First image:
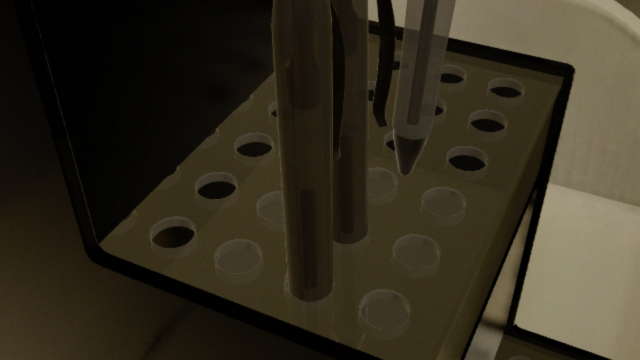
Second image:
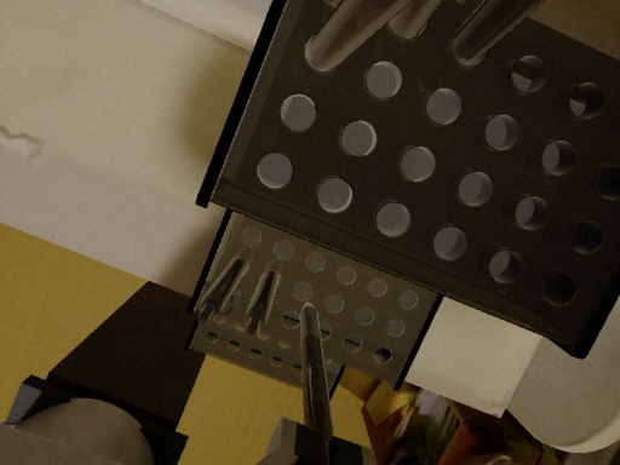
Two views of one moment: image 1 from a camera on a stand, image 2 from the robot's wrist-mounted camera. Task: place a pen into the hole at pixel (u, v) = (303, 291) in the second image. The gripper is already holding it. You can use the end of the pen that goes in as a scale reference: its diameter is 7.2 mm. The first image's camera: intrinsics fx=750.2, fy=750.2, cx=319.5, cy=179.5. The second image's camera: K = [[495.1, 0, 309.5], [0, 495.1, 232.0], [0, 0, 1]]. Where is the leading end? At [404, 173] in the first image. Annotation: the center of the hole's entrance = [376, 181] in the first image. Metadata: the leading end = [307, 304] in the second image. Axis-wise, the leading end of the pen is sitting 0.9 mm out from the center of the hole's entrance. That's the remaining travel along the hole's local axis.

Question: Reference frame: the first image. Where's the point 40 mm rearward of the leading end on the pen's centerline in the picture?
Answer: [424, 43]
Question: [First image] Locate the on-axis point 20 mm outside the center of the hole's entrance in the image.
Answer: [378, 120]
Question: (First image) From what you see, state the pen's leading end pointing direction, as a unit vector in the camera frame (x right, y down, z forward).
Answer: [-0.05, 0.77, 0.64]
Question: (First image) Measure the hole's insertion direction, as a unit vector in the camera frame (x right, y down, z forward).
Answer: [0.02, 0.78, 0.63]
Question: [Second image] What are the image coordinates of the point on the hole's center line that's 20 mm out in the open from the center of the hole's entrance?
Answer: [304, 301]
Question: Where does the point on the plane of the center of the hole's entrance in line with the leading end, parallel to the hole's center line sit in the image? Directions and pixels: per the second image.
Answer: [307, 304]
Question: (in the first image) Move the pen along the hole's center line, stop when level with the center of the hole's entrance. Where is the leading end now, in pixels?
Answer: [404, 175]
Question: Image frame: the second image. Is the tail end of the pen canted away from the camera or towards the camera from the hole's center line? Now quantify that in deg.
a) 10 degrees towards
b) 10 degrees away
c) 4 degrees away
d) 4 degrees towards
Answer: c
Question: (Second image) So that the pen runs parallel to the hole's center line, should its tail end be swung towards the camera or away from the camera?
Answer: towards
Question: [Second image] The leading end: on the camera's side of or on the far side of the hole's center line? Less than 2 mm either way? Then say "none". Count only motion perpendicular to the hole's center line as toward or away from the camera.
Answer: far side
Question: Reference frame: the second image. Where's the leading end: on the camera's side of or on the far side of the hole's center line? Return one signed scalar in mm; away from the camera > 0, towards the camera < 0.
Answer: 8.0
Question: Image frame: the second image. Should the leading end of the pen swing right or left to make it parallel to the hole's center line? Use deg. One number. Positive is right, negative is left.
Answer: -1
